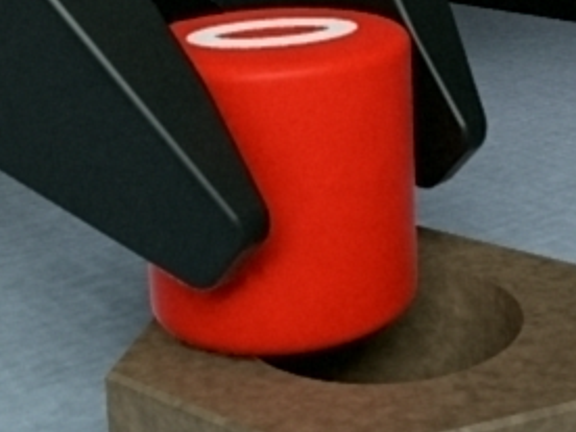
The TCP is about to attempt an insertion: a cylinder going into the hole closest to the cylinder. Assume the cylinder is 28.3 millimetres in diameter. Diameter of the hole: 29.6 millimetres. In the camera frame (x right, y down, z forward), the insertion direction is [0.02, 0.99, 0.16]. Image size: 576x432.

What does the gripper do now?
Shift the cylinder 10.1 mm right and 4.7 mm towards the camera. Then guide it straight in.

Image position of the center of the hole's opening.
(382, 317)

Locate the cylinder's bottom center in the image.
(286, 296)

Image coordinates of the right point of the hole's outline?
(521, 308)

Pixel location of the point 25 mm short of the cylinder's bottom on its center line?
(275, 72)

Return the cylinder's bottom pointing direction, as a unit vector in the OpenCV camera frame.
[0.02, 0.98, 0.20]

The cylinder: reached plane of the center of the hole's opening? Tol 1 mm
yes

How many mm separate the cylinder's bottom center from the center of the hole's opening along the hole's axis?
0.9 mm

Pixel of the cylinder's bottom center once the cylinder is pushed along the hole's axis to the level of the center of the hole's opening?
(287, 304)
